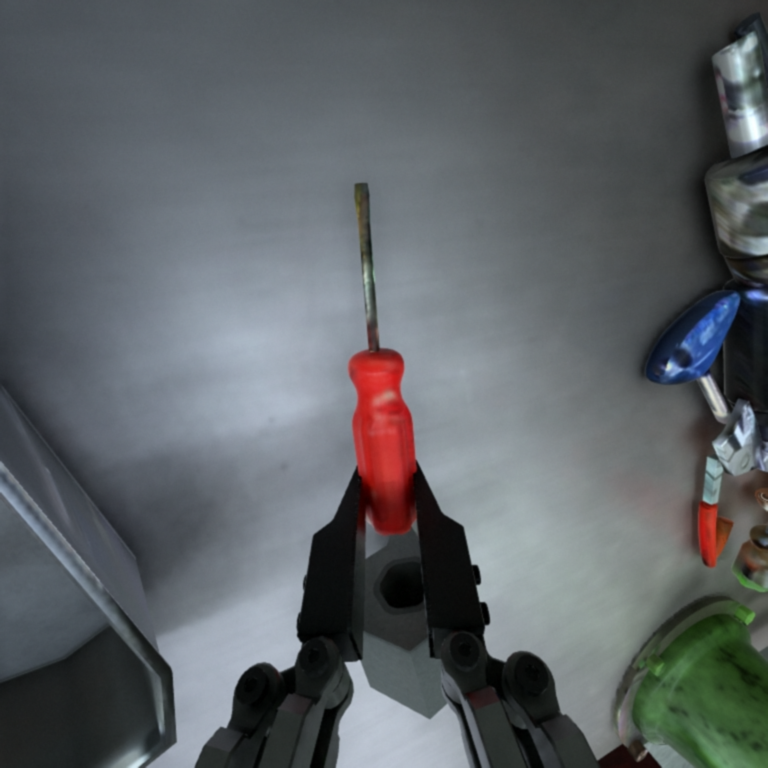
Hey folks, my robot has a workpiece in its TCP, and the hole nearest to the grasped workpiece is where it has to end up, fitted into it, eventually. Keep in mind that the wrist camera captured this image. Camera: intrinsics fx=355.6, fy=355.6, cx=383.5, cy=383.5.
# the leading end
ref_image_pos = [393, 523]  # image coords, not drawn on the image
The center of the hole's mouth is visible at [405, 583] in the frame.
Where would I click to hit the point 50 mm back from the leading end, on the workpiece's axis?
[380, 403]
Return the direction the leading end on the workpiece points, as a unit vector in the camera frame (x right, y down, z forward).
[0.10, 0.94, 0.32]
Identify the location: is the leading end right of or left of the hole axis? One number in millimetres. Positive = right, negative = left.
2
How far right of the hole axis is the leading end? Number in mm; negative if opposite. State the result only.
2
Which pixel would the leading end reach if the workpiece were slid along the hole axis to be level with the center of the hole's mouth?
[409, 581]
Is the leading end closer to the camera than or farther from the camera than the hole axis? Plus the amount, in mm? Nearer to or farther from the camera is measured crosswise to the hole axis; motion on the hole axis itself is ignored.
0 mm
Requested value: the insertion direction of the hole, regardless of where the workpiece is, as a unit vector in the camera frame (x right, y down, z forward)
[0.23, 0.92, 0.33]
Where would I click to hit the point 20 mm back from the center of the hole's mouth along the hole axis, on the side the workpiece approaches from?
[395, 546]
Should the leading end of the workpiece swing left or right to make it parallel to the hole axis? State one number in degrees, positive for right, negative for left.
8
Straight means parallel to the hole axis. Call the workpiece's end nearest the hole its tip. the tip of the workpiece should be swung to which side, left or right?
right
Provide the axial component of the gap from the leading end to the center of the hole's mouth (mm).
31 mm
